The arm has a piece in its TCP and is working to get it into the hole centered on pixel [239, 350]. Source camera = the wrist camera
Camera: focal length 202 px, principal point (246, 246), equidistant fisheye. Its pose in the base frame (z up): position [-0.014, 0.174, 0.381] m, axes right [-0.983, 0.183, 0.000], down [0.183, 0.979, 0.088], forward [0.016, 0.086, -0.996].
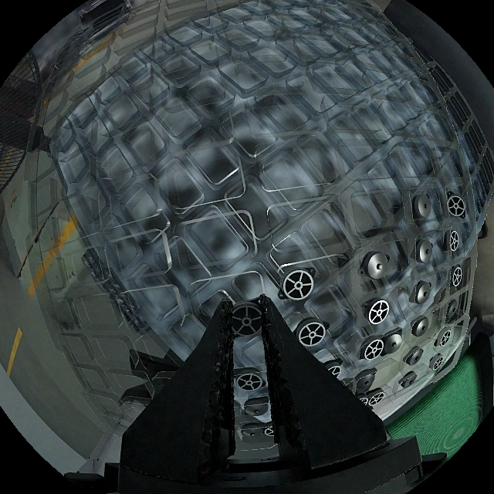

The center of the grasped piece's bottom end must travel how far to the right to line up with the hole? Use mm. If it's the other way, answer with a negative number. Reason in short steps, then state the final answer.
Leading end at (246, 316), hole at (239, 350)
Gap along the axis ≈ 4.4 mm
Pushed straight in, it lands at (246, 313)
Its miss has a component of 5.7 px to the right
Scale that way ≈ 1.75 px/mm
Offset = 5.7 / 1.75 = 3.3 mm
Answer: -3.3
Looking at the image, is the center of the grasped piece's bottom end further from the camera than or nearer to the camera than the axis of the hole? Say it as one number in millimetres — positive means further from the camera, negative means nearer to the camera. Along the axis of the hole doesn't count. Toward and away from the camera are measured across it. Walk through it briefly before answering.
Leading end at (246, 316), hole at (239, 350)
Gap along the axis ≈ 4.4 mm
Pushed straight in, it lands at (246, 313)
Its miss has a component of 37.3 px nearer to the camera
Scale that way ≈ 1.48 px/mm
Offset = 37.3 / 1.48 = 25.2 mm
Answer: -25.2
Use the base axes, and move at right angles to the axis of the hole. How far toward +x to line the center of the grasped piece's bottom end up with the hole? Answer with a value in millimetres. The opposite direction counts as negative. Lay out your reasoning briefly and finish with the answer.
Move to the right ≈ -3.3 mm, along [-0.98, 0.22, 0.00]
Move further from the camera ≈ 25.2 mm, along [0.22, 0.98, 0.00]
x: -3.3 × -0.98 + 25.2 × 0.22 = 8.8 mm
Answer: 8.8
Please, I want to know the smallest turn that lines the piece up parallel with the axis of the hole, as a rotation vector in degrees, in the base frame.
[-4, 1, 0]
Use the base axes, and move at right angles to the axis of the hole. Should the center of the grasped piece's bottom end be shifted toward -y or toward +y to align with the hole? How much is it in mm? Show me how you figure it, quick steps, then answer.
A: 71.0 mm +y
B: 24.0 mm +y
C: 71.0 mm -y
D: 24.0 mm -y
Move to the right ≈ -3.3 mm, along [-0.98, 0.22, 0.00]
Move further from the camera ≈ 25.2 mm, along [0.22, 0.98, 0.00]
y: -3.3 × 0.22 + 25.2 × 0.98 = 24.0 mm
Answer: B
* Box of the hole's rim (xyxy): [200, 326, 277, 370]
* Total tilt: 4°
